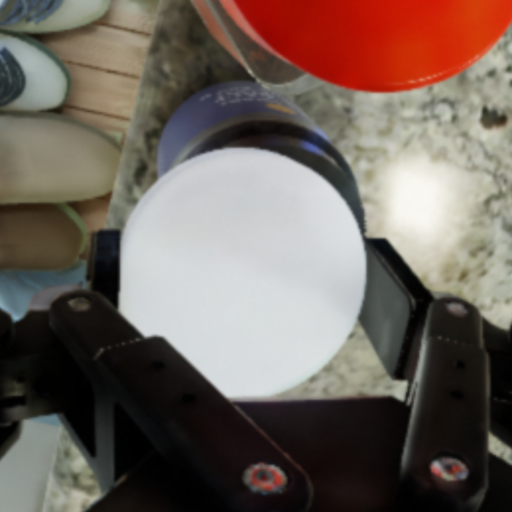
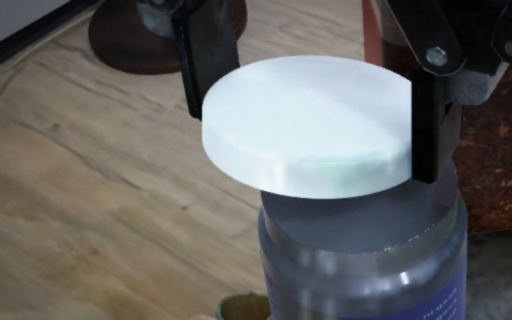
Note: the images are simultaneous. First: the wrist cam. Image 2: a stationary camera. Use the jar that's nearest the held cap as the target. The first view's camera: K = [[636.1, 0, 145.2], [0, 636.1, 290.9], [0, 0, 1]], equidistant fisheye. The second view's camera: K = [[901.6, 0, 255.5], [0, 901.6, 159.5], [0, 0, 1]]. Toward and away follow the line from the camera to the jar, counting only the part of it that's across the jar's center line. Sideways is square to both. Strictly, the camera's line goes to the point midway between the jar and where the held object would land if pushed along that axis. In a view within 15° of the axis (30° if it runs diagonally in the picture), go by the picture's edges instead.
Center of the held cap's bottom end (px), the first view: (239,272)
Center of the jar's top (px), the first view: (272,243)
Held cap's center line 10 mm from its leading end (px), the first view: (245,281)
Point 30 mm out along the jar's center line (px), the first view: (294,294)
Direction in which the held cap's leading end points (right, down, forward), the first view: [-0.02, -0.28, 0.96]
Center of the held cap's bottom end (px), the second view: (315,137)
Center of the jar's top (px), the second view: (357,179)
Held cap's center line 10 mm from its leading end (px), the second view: (317,106)
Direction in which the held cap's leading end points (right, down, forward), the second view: [0.00, 0.86, 0.51]
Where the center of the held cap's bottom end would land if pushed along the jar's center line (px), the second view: (319,173)
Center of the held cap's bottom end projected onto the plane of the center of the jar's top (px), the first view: (232,248)
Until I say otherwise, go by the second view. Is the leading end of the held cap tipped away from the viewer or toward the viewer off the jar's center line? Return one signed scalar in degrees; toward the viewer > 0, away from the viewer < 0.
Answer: 11.2
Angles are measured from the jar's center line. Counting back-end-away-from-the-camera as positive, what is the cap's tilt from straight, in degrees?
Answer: 11.2 degrees
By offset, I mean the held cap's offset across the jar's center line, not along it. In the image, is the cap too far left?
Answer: Yes
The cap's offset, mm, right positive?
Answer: -11 mm
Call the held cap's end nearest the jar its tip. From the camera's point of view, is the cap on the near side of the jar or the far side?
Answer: The far side.
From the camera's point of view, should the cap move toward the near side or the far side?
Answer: Toward the near side.
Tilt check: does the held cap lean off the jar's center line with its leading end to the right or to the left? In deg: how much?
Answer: 6.5 deg left
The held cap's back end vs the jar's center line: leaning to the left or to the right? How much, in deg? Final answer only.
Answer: 6.5 deg right
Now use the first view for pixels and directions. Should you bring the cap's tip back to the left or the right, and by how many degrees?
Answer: The right, 5.8°
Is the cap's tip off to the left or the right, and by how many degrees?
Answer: The left, 5.8°
